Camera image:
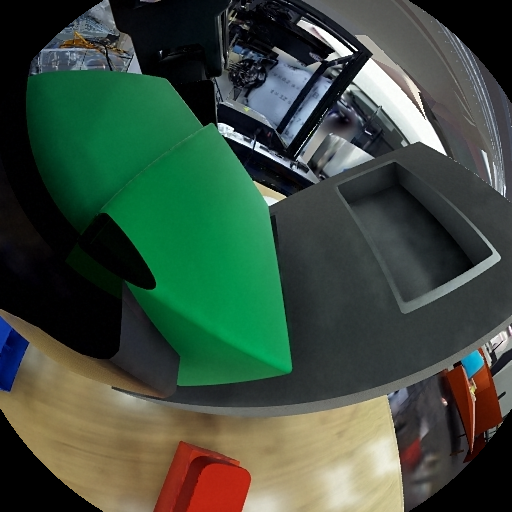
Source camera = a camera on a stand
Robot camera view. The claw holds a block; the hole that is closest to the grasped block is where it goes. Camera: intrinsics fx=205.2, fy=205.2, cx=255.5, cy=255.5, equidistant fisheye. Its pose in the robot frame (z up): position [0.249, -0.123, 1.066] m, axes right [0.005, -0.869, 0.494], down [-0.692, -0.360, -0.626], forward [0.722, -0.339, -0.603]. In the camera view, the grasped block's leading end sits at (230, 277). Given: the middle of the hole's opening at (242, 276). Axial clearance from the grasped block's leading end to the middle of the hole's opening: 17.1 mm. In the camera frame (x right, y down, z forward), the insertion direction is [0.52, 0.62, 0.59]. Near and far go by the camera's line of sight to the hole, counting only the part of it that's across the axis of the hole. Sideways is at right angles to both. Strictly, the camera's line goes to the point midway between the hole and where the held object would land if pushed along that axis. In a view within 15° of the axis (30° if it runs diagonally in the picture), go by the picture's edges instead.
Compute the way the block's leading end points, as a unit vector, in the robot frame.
[0.00, -0.86, -0.50]
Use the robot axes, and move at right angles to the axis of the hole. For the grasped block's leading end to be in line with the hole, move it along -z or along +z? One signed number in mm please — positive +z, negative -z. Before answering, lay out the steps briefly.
Move toward the bottom of the picture ≈ -3.3 mm, along [-0.59, 0.39, -0.71]
Move to the far side ≈ 18.2 mm, along [0.81, 0.29, -0.52]
z: -3.3 × -0.71 + 18.2 × -0.52 = -7.1 mm
Answer: -7.1
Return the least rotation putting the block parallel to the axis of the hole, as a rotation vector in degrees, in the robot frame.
[-1, 0, 0]
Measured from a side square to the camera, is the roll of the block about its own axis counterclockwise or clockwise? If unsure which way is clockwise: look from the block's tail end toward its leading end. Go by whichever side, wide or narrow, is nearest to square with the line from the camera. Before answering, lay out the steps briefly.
Across its leading end, its midline runs from (193, 293) to (276, 257)
Square to the camera, that would run from (195, 313) to (265, 241)
So it's rolled about 35° clockwise
Answer: clockwise
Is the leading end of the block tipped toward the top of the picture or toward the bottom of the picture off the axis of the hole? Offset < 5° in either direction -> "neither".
neither
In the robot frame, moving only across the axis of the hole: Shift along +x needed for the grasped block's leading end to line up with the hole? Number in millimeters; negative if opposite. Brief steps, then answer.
Move toward the bottom of the picture ≈ -3.3 mm, along [-0.59, 0.39, -0.71]
Move to the far side ≈ 18.2 mm, along [0.81, 0.29, -0.52]
x: -3.3 × -0.59 + 18.2 × 0.81 = 16.7 mm
Answer: 16.7
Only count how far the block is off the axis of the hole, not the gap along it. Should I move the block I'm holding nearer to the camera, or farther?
I should move it farther.
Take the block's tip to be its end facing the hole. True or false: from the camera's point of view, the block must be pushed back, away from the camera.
True
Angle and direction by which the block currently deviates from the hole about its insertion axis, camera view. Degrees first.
3° counterclockwise
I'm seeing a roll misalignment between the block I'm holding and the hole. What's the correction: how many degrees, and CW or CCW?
3° CW
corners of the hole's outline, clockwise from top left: (220, 241), (275, 214), (288, 342), (199, 358)
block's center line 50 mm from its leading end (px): (105, 142)
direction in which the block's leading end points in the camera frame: [0.50, 0.62, 0.60]
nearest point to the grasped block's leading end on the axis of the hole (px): (217, 250)
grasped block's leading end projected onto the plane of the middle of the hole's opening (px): (259, 304)
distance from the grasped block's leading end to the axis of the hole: 18.5 mm
